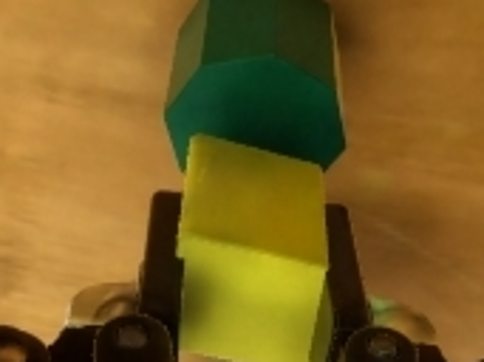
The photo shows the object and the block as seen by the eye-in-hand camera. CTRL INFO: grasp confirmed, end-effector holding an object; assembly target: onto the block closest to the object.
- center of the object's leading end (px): [251, 201]
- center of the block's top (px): [255, 133]
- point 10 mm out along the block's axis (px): [254, 162]
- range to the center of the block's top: 20.1 cm
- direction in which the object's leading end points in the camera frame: [-0.01, -0.59, 0.81]
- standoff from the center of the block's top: 8.8 mm
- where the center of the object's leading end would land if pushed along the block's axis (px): [252, 176]

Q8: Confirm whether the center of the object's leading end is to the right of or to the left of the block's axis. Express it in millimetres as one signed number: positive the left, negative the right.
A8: 0.3

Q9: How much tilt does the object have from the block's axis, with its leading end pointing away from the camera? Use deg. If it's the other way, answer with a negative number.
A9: 4

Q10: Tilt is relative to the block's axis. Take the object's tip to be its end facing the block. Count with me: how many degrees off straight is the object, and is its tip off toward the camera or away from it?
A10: 4 degrees, away from the camera.

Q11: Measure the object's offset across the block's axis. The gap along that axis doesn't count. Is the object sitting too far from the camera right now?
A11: Yes

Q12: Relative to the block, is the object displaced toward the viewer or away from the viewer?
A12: Away from the viewer
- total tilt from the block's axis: 4 degrees
